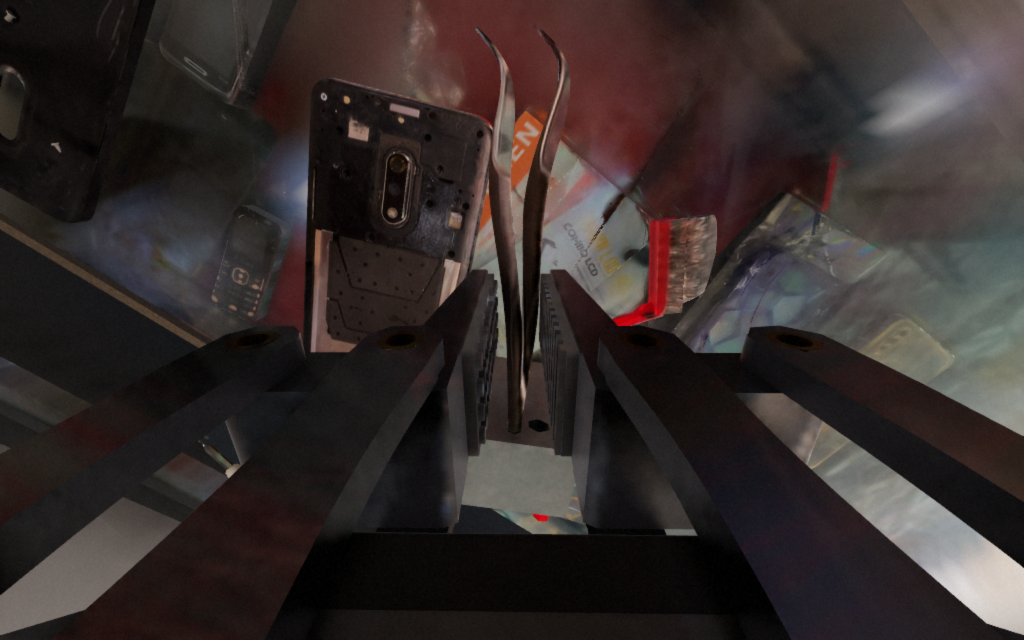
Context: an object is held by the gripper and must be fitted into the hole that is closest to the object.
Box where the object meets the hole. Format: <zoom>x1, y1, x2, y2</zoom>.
<zoom>430, 330, 550, 450</zoom>
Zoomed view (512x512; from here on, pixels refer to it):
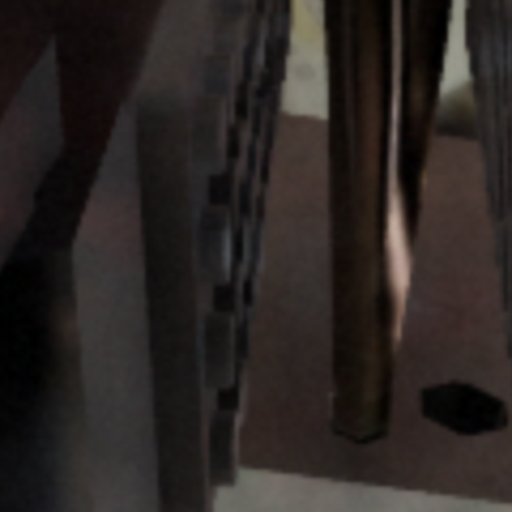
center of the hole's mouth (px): (463, 407)
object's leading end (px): (360, 425)
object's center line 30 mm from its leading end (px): (373, 89)
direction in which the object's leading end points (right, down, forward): [-0.03, 0.94, 0.33]
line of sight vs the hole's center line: 55°
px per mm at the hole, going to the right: 11.7
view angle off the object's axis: 53°
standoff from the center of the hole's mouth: 0.15 cm
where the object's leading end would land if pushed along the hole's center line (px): (357, 439)

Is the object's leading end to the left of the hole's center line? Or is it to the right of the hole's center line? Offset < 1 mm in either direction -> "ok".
left

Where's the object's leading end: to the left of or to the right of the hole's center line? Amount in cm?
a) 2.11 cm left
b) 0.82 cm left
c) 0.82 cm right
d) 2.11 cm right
b

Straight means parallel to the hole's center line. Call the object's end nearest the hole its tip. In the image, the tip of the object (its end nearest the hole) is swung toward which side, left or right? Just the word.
right

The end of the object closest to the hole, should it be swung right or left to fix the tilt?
It should be swung left.

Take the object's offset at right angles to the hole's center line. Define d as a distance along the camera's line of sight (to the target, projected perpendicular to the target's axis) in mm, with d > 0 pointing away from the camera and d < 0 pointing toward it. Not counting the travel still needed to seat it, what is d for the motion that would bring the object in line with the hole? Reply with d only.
7.5
